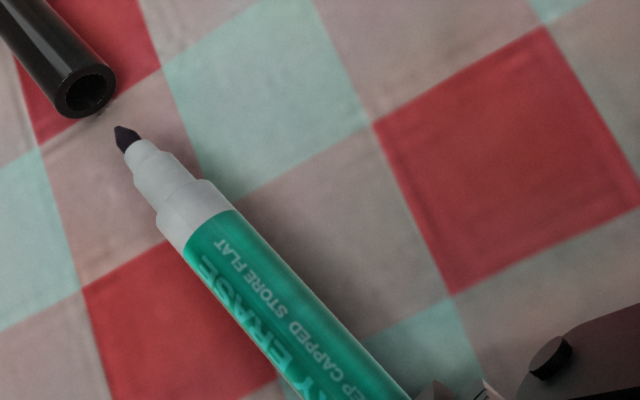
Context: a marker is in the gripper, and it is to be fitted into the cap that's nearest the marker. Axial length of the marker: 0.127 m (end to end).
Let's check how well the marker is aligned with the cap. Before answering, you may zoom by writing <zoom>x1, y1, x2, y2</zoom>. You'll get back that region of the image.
<zoom>0, 0, 250, 250</zoom>
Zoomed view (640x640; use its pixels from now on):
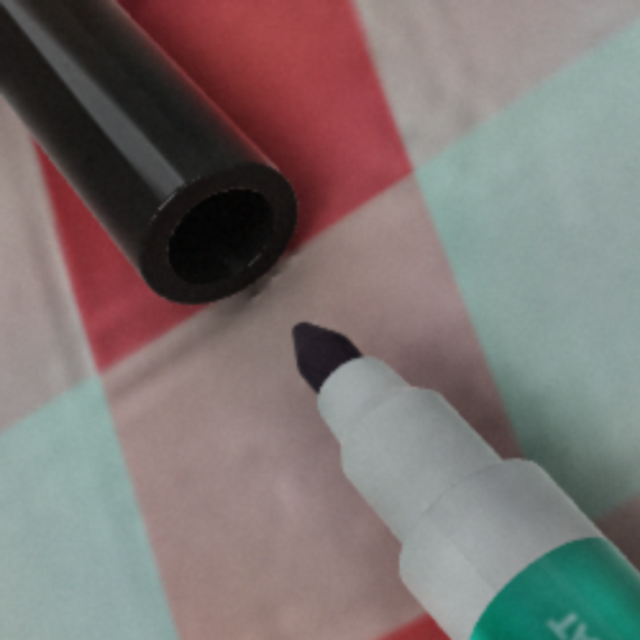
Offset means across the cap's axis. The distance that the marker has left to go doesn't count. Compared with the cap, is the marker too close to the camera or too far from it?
Too close
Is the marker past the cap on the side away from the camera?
No
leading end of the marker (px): (298, 327)
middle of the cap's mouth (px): (222, 237)
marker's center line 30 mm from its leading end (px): (498, 554)
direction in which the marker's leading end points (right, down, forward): [-0.65, -0.66, 0.38]
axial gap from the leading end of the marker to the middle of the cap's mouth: 18 mm
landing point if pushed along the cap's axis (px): (195, 208)
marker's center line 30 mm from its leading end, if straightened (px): (494, 555)
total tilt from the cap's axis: 1°
